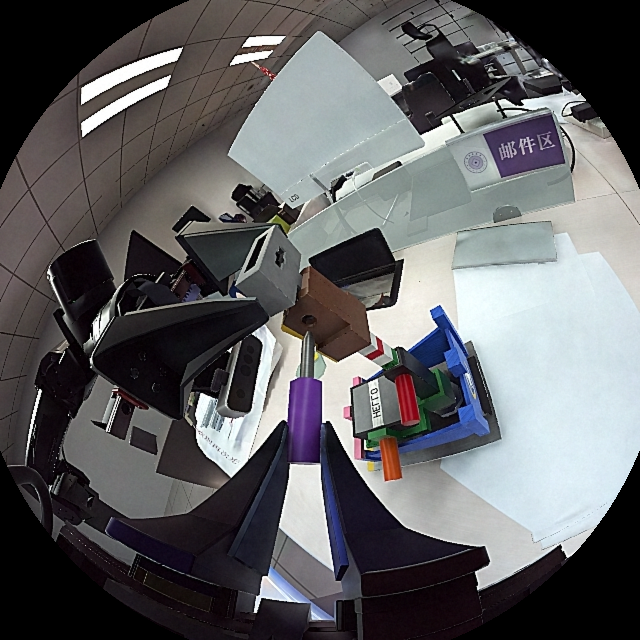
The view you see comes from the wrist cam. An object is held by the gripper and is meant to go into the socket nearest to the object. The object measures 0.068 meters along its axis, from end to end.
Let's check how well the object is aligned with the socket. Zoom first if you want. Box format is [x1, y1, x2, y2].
[240, 300, 340, 400]
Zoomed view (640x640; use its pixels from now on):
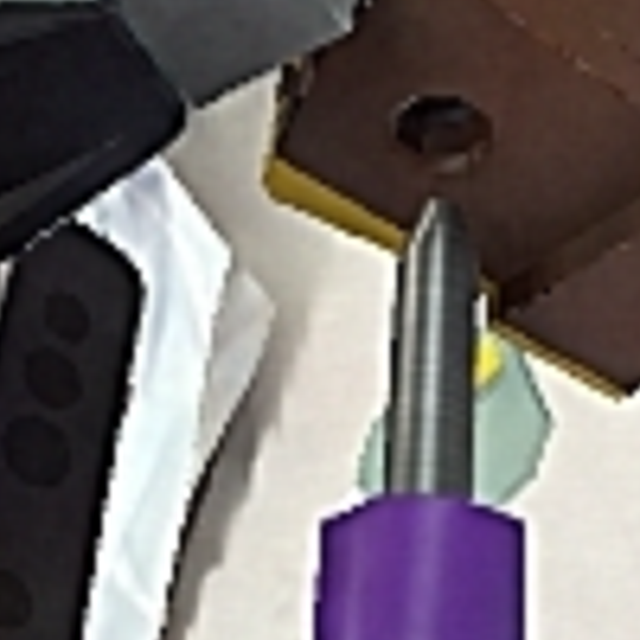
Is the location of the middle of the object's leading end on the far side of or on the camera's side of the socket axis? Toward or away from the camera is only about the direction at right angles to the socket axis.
Far side
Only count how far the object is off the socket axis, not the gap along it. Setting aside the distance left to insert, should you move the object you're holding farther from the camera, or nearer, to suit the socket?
Nearer
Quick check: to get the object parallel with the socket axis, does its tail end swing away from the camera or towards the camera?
Towards
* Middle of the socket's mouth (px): (438, 133)
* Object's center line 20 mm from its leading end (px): (431, 418)
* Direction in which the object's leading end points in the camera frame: [0.01, -0.78, 0.63]
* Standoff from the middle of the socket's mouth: 0.003 m
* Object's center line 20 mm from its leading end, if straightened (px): (430, 410)
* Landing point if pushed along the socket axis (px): (441, 185)
